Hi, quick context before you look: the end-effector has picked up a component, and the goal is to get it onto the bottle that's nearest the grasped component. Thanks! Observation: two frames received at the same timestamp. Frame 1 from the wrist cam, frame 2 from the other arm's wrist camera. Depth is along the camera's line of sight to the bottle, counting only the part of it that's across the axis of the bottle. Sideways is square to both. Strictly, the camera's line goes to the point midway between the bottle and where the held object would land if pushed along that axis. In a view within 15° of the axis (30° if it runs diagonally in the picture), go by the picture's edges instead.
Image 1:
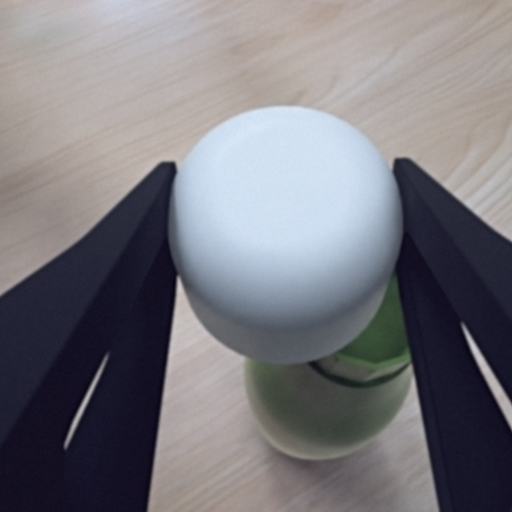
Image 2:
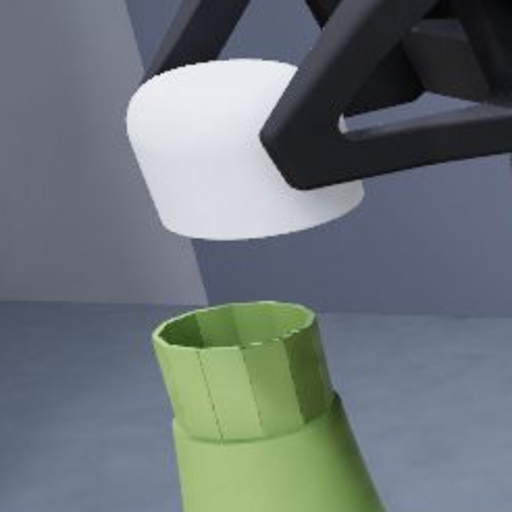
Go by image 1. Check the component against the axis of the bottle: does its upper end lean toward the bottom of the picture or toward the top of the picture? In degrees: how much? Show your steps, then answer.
Bottom at (284, 254)
30 mm back along its center line: (287, 182)
If it were straight, that would be at (293, 201)
The difference has a component of 19.4 px toward the top of the picture
At about 5.56 px/mm, that's 19.4 / 5.56 = 3.5 mm
Its upper end leans asin(3.5 / 30) = 7° that way, so its bottom points toward the bottom of the picture
=> up, 7°
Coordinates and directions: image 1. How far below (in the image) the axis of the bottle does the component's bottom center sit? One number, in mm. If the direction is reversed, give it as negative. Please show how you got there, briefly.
Bottom at (284, 254), bottle at (369, 290)
Gap along the axis ≈ 34.8 mm
Pushed straight on, it lands at (278, 294)
Its miss has a component of 4.7 px toward the bottom of the picture
Scale that way ≈ 3.97 px/mm
Offset = 4.7 / 3.97 = 1.2 mm
=> +1.2
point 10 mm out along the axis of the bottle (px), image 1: (376, 280)
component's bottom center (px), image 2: (266, 204)
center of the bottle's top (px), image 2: (235, 324)
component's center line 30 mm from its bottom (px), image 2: (222, 74)
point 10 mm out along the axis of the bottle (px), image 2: (226, 288)
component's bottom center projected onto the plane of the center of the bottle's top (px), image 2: (298, 341)
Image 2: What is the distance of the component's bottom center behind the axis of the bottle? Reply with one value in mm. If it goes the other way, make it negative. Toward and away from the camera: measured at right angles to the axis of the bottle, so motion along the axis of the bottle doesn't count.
-20.1
